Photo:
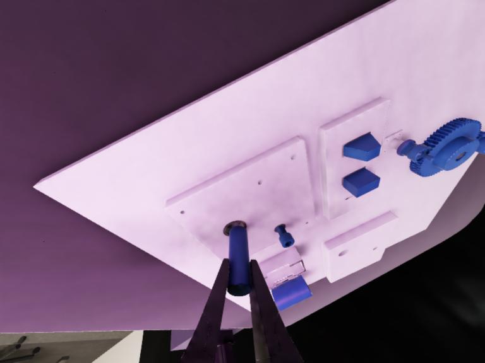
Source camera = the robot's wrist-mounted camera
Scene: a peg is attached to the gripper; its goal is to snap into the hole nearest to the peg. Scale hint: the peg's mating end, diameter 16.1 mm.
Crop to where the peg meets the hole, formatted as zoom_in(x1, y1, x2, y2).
zoom_in(170, 200, 290, 320)
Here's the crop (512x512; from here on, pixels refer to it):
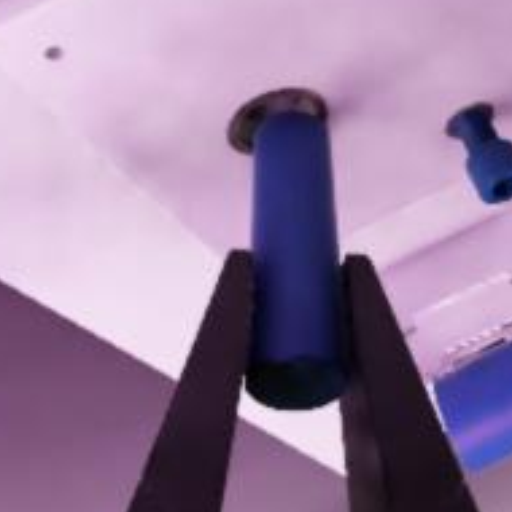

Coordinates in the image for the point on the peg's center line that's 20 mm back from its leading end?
[294, 218]

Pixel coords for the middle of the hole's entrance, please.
[278, 123]

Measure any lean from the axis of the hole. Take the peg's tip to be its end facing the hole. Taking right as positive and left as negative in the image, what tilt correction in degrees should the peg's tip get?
-12.0°

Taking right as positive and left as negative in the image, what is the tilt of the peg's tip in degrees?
12.0°

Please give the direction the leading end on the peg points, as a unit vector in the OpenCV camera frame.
[-0.04, -0.52, 0.86]

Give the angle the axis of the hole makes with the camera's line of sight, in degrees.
53.7

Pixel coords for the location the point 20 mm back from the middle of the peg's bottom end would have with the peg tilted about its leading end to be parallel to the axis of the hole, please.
[318, 221]

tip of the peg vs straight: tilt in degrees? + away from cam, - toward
+8.2°

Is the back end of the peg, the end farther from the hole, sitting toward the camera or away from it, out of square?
Toward the camera

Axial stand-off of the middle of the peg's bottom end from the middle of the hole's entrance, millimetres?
3 mm

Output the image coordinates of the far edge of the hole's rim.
[285, 146]

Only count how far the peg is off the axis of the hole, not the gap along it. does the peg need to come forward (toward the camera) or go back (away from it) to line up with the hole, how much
forward, 2 mm

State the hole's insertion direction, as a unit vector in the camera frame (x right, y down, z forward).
[-0.27, -0.58, 0.77]

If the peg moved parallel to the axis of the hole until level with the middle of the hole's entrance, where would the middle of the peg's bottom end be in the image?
[289, 126]

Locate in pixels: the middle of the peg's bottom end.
[292, 136]

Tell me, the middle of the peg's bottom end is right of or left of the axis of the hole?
right

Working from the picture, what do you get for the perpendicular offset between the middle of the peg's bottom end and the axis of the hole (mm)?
3
